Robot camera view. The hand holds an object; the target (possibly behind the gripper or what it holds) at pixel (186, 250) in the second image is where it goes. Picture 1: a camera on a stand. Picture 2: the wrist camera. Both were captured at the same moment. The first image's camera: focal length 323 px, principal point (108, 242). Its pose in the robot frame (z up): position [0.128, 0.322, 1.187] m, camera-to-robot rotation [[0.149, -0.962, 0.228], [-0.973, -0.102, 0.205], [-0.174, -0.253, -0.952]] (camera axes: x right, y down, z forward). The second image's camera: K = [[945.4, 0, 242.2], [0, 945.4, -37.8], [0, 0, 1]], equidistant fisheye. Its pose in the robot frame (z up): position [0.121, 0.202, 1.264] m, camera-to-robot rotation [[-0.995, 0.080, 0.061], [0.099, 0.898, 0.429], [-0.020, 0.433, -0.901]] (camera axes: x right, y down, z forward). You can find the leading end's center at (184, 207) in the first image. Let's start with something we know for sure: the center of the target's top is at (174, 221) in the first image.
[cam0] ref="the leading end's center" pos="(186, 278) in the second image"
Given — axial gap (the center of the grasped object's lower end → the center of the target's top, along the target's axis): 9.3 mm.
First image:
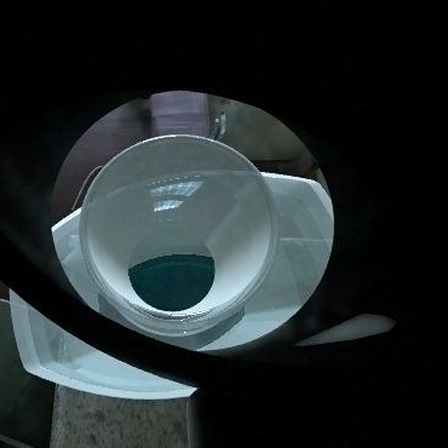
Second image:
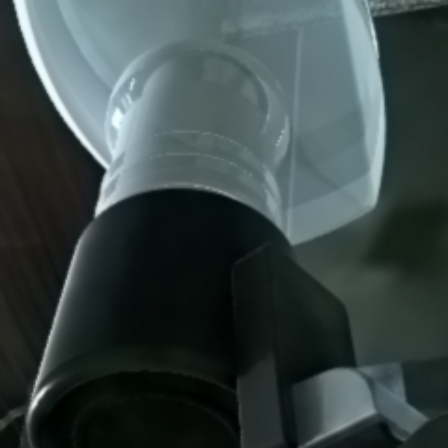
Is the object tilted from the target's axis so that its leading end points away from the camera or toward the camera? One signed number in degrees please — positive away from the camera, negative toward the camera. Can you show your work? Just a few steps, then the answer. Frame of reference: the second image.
Leading end at (186, 278)
30 mm back along its center line: (168, 400)
If it were straight, that would be at (174, 409)
The difference has a component of 7.5 px toward the camera
At about 3.75 px/mm, that's 7.5 / 3.75 = 2.0 mm
Its back end leans asin(2.0 / 30) = 4° that way, so its leading end points away from the camera
=> 4
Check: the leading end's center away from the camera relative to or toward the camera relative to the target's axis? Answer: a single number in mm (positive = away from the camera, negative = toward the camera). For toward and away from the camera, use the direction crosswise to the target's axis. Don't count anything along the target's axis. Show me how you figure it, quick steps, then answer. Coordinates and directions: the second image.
The second image: leading end at (186, 278), target at (186, 250)
The first image: leading end at (184, 207), target at (174, 221)
Let g be the gap along the axis, d the offset away from the second image's camera, and s the offset to the right in the second image
s ≈ 0.5 mm
In the second image it looks 5.2 mm out along the axis: 0.69 g + 0.73 d = 5.2
In the first image it looks 1.4 mm across the axis (right is positive): -0.97 d - 0.25 s = 1.4
Solving: g = 9.2 mm, d = -1.6 mm
=> -1.6
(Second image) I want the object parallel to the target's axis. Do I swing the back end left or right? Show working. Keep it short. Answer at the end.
Leading end at (186, 278)
30 mm back along its center line: (168, 400)
If it were straight, that would be at (174, 409)
The difference has a component of 6.0 px left
At about 6.43 px/mm, that's 6.0 / 6.43 = 0.9 mm
Its back end leans asin(0.9 / 30) = 2° that way, so its leading end points right
=> Right
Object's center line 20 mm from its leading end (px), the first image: (214, 120)
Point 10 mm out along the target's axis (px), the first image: (175, 199)
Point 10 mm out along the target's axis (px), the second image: (182, 287)
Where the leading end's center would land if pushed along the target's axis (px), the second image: (189, 244)
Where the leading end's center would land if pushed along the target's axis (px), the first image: (182, 226)
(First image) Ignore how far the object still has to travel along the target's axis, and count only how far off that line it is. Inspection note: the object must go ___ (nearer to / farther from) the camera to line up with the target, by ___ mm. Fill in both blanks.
Farther from, 0.8 mm
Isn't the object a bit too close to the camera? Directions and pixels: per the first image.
Yes
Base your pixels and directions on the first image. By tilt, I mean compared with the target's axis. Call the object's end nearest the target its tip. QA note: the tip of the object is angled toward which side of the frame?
Left
